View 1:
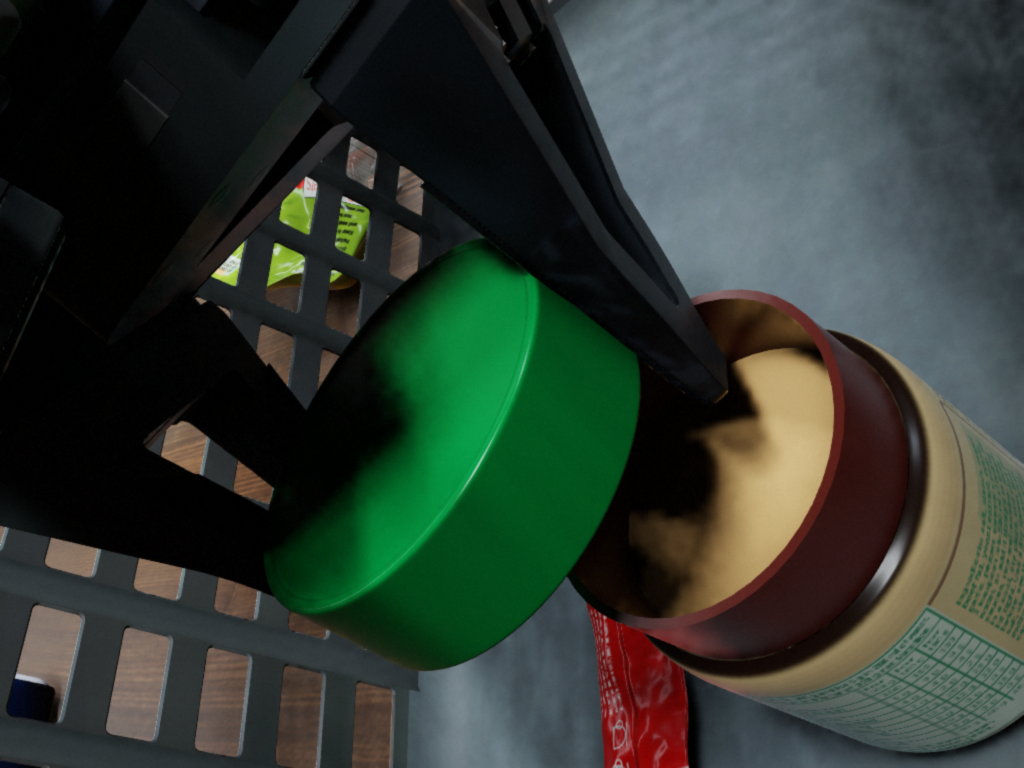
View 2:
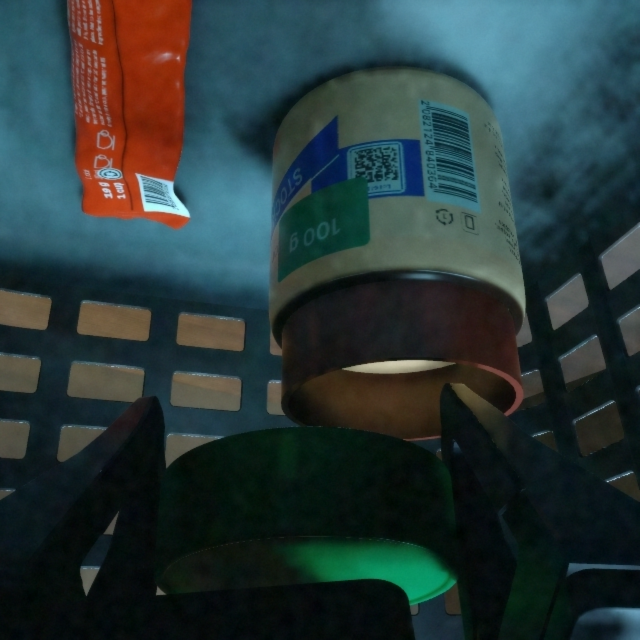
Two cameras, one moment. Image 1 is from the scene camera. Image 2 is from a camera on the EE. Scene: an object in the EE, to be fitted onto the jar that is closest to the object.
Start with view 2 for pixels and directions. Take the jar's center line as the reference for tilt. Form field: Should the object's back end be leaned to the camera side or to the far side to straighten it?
The back end should be leaned 7.8° to the far side.

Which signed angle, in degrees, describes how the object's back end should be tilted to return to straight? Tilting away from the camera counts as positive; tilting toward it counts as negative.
+7.8°

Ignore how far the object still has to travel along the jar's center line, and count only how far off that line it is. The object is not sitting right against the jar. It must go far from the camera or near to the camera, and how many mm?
Far from the camera, by 4.2 mm.

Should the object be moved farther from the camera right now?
Yes

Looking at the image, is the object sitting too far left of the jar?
Yes
